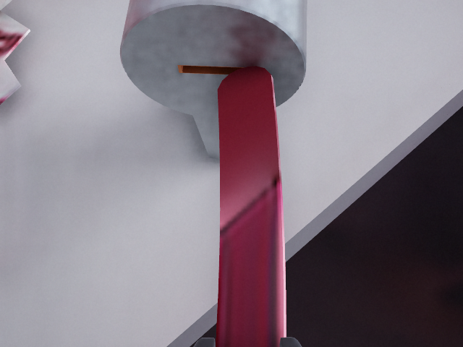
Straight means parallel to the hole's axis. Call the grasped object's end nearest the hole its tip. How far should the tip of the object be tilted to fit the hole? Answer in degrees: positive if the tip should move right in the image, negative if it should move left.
+3°

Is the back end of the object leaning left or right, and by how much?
Right, 3°

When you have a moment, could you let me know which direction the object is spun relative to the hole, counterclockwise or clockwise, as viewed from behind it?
Counterclockwise

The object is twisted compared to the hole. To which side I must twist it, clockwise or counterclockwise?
Clockwise

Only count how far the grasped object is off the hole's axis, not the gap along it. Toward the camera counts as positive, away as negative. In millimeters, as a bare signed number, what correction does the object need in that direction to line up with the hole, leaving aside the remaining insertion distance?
-2.4

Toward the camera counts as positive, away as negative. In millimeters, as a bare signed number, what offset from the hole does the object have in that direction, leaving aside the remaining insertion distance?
2.4

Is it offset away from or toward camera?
Toward

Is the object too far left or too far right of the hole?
right
